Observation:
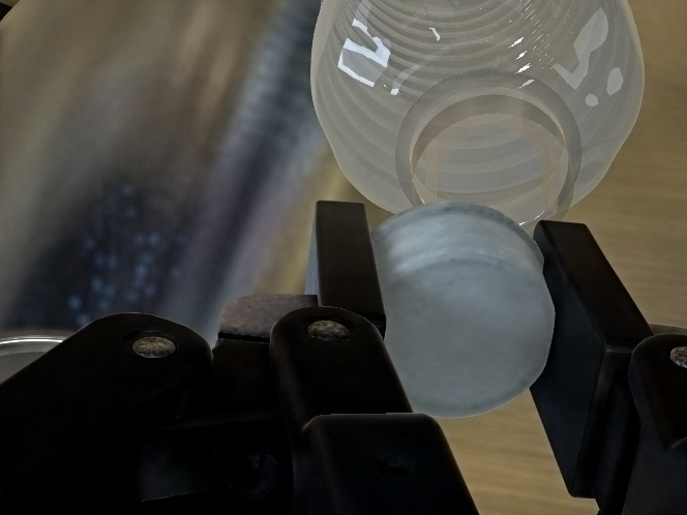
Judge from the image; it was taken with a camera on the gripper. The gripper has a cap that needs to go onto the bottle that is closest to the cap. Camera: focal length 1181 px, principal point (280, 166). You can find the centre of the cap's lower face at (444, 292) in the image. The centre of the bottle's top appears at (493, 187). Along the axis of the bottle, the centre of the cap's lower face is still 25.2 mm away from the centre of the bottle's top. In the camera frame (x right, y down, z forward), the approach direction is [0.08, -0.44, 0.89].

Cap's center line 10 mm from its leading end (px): (454, 330)
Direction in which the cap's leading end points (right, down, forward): [-0.01, -0.42, 0.91]
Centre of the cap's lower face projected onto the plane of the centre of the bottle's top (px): (438, 207)
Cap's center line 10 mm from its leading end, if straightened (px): (448, 332)

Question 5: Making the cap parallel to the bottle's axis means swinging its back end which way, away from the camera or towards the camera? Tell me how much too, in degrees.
Away, 0.6°

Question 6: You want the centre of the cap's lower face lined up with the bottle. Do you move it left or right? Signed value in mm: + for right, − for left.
+9

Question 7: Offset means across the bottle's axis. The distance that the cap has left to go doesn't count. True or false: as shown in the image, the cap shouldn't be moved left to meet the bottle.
True

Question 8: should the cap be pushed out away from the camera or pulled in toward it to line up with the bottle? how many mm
pulled in toward the camera, 2 mm

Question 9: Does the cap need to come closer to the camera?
Yes.
